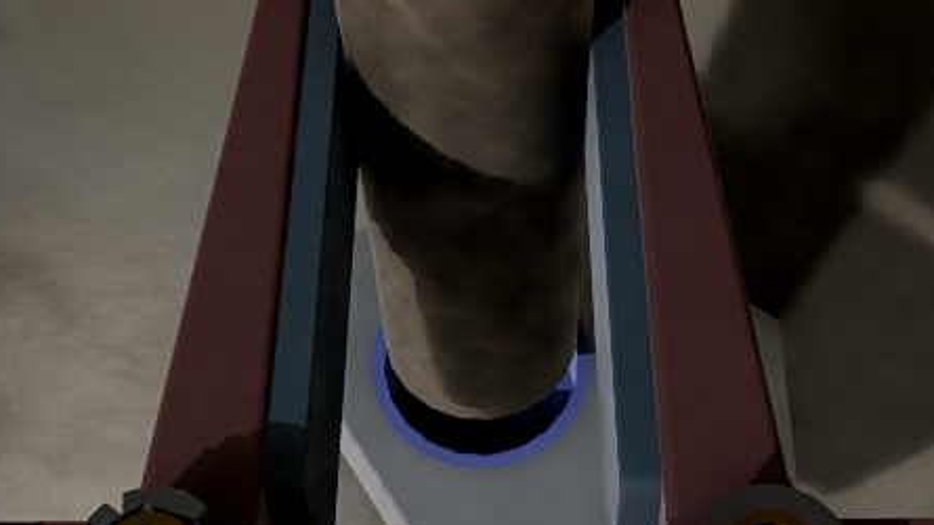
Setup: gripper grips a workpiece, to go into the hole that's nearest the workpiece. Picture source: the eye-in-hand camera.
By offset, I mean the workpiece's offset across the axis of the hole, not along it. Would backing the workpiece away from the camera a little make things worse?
No

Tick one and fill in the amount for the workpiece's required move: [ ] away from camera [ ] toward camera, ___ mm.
Away from camera, 1.8 mm

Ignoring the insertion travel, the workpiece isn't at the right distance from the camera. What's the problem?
It's too close to the camera.

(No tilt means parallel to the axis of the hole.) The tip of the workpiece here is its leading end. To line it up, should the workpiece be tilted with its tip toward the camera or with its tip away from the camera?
Tilt it 5.7° with its tip away from the camera.
